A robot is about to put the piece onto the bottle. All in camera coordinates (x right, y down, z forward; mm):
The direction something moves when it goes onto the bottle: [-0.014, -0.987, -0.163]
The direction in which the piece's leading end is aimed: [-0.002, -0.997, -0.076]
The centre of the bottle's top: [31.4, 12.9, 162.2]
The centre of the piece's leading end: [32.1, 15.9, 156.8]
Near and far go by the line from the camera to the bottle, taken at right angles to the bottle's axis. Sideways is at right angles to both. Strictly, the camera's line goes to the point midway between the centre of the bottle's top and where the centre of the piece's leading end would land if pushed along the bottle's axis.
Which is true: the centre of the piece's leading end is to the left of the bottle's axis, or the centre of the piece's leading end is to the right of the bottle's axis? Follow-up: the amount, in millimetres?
Right, 1.8 mm
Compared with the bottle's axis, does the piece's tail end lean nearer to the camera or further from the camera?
Nearer
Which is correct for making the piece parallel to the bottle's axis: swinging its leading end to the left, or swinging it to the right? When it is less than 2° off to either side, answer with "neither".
neither
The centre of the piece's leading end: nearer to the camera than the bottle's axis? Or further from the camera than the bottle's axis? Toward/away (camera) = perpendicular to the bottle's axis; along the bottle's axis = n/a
Nearer
